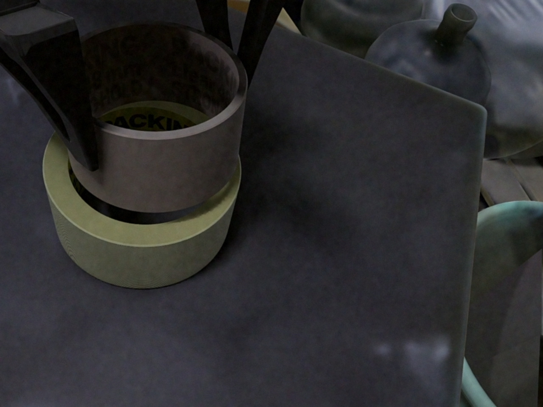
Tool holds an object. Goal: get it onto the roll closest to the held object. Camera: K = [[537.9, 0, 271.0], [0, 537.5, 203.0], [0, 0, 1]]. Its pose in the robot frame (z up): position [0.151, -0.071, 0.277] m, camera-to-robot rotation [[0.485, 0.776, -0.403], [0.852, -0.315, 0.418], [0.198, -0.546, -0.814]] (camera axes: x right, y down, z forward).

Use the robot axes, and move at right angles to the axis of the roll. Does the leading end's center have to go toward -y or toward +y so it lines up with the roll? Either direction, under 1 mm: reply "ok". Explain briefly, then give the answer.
Move to the right ≈ -4.9 mm, along [0.40, 0.92, 0.00]
Move away from the viewer ≈ -3.3 mm, along [-0.92, 0.40, 0.00]
y: -4.9 × 0.92 + -3.3 × 0.4 = -5.8 mm
Final answer: -y
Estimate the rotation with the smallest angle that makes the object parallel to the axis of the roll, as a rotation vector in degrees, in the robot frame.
[0, 7, 0]
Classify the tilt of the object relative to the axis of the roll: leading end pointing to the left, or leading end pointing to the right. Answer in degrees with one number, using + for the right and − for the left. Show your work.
Leading end at [156, 149]
30 mm back along its center line: [154, 104]
If it were straight, that would be at [157, 109]
The difference has a component of 3.0 px to the left
At about 2.18 px/mm, that's 3.0 / 2.18 = 1.4 mm
Its upper end leans asin(1.4 / 30) = 3° that way, so its leading end points to the right
Final answer: 3
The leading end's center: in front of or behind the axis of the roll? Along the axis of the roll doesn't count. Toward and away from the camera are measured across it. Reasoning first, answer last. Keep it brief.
Leading end at [156, 149], roll at [146, 161]
Gap along the axis ≈ 6.5 mm
Pushed straight on, it lands at [155, 156]
Its miss has a component of 5.0 px away from the viewer
Scale that way ≈ 1.52 px/mm
Offset = 5.0 / 1.52 = 3.3 mm
Final answer: behind
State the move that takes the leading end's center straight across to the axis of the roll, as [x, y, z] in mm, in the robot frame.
[1.0, -5.9, 0.0]
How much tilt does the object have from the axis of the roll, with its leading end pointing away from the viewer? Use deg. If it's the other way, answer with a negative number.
-6
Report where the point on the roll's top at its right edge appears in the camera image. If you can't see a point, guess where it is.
[241, 165]
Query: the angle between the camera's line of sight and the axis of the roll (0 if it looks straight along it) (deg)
37°
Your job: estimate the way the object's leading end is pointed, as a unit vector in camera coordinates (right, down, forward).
[-0.14, 0.63, 0.76]
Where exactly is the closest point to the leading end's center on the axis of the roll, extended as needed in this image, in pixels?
[146, 153]
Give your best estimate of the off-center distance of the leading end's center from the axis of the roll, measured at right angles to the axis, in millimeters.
5.9 mm
